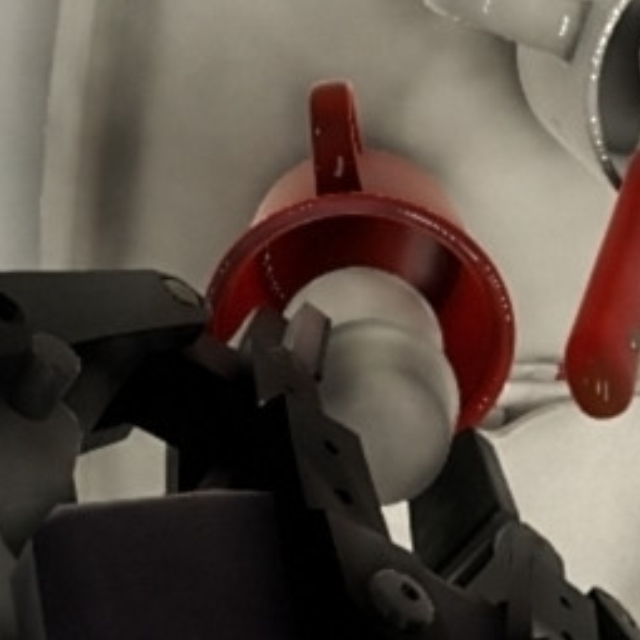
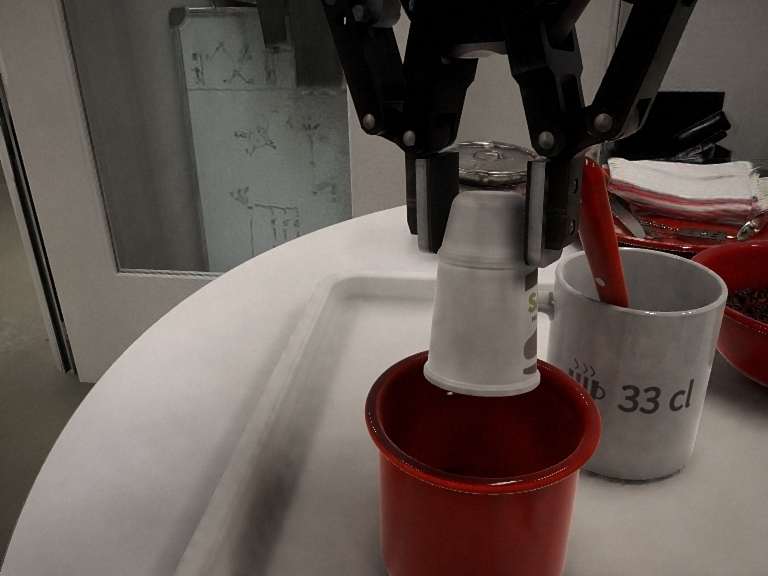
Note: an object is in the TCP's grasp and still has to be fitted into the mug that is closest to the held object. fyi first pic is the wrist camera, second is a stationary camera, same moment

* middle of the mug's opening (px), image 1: (357,350)
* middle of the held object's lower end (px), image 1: (358,350)
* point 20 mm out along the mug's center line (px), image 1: (356,385)
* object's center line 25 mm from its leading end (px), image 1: (363,376)
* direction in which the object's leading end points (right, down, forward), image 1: [-0.11, -0.18, 0.98]
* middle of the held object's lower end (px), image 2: (481,376)
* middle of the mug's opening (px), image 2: (481,405)
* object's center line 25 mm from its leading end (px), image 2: (484,314)
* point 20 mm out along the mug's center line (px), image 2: (483,362)
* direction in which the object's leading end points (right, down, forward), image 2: [-0.02, 0.98, 0.21]
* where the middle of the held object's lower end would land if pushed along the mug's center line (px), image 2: (479,397)
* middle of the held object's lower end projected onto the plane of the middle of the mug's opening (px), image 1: (359,333)
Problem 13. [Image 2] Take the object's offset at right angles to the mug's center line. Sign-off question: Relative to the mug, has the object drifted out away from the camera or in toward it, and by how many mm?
Out away from the camera, 5.4 mm
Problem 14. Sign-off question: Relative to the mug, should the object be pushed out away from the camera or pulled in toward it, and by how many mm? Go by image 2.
In toward the camera, 5.4 mm
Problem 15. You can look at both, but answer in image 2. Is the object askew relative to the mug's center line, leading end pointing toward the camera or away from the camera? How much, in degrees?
14° toward
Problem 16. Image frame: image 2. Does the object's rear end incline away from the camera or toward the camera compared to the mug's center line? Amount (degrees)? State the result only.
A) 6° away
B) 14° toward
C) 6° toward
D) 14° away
D
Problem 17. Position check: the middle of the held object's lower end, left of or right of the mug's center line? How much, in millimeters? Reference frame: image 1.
0.3 mm right
